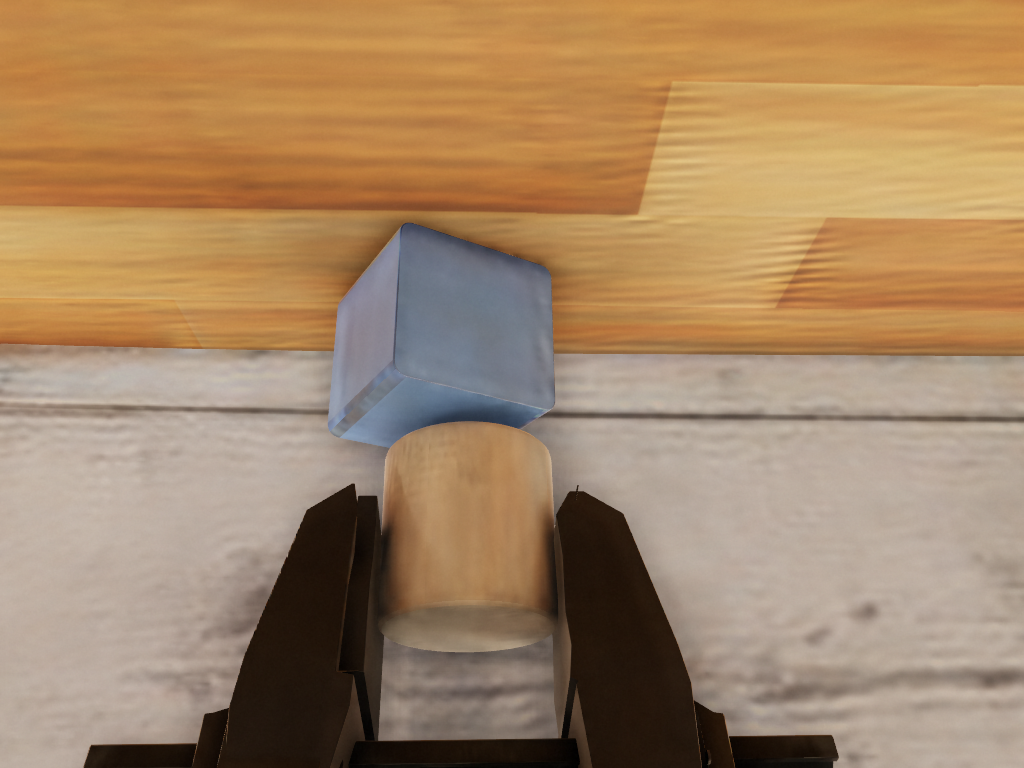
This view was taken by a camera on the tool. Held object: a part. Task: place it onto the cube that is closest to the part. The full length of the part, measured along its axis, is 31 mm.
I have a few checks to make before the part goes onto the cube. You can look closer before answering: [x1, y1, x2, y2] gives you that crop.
[240, 260, 730, 750]
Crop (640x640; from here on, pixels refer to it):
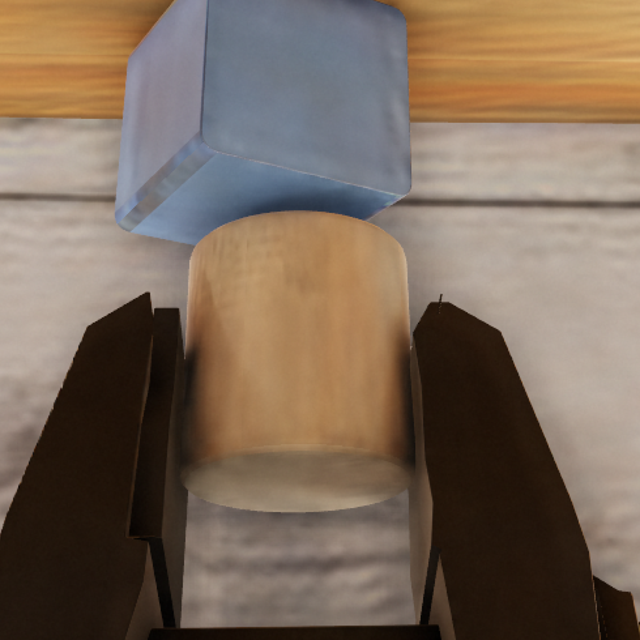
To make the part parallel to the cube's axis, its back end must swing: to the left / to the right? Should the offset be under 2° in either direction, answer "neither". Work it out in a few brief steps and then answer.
Leading end at (298, 257)
30 mm back along its center line: (298, 480)
If it were straight, that would be at (295, 485)
The difference has a component of 3.1 px to the right
At about 8.18 px/mm, that's 3.1 / 8.18 = 0.4 mm
Its back end leans asin(0.4 / 30) = 1° that way, so its leading end points to the left
Answer: neither
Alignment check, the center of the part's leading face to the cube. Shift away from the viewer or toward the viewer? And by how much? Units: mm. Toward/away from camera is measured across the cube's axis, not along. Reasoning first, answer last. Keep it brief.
Leading end at (298, 257), cube at (259, 214)
Gap along the axis ≈ 4.3 mm
Pushed straight on, it lands at (298, 227)
Its miss has a component of 12.2 px away from the viewer
Scale that way ≈ 2.89 px/mm
Offset = 12.2 / 2.89 = 4.2 mm
Answer: Toward, 4.2 mm
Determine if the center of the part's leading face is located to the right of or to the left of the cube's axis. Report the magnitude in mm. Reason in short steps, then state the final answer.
Leading end at (298, 257), cube at (259, 214)
Gap along the axis ≈ 4.3 mm
Pushed straight on, it lands at (298, 227)
Its miss has a component of 40.1 px to the right
Scale that way ≈ 7.48 px/mm
Offset = 40.1 / 7.48 = 5.4 mm
Answer: Right, 5.4 mm
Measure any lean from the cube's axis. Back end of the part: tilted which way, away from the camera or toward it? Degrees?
Toward the camera, 5°
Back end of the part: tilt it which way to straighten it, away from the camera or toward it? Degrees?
Away from the camera, 5°
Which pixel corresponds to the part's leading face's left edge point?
(190, 256)
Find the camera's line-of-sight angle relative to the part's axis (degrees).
64°
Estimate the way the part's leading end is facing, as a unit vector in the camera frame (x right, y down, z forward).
[-0.02, -0.86, 0.50]
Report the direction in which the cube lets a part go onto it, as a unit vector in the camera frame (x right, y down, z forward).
[-0.01, -0.90, 0.43]
